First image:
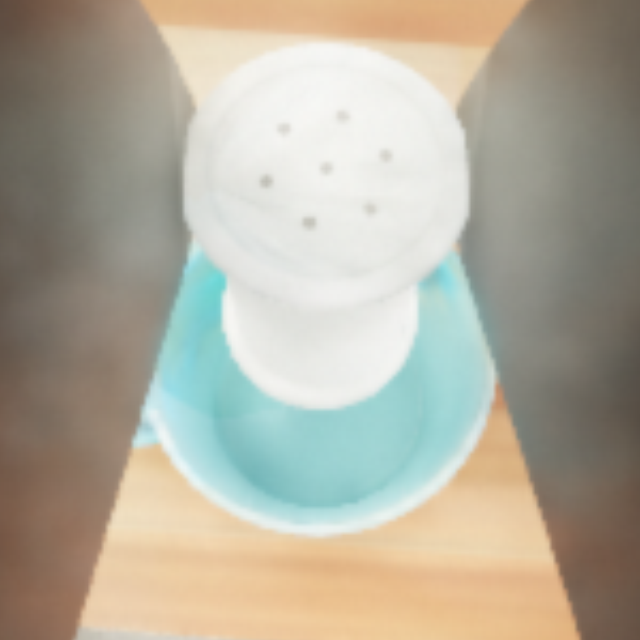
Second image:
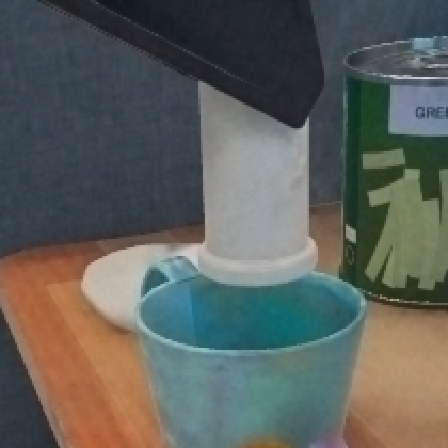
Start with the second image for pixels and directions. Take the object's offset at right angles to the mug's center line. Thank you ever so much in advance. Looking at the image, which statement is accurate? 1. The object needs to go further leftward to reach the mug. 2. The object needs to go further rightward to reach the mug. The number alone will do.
1

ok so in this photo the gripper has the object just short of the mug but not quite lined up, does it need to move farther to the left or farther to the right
farther to the left

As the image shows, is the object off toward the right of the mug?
Yes
